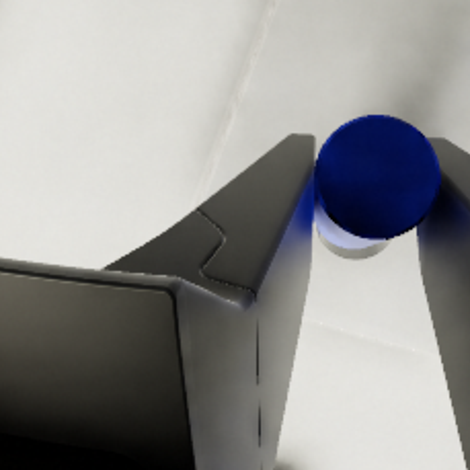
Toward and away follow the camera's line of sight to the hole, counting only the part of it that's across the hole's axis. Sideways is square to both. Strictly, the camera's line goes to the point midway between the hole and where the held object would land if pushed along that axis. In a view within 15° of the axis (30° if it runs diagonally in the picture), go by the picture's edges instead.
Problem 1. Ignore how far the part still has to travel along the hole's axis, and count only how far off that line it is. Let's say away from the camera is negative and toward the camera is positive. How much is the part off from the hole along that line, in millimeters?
+5 mm

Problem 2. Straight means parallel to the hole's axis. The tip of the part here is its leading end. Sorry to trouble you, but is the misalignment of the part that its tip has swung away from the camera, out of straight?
Yes
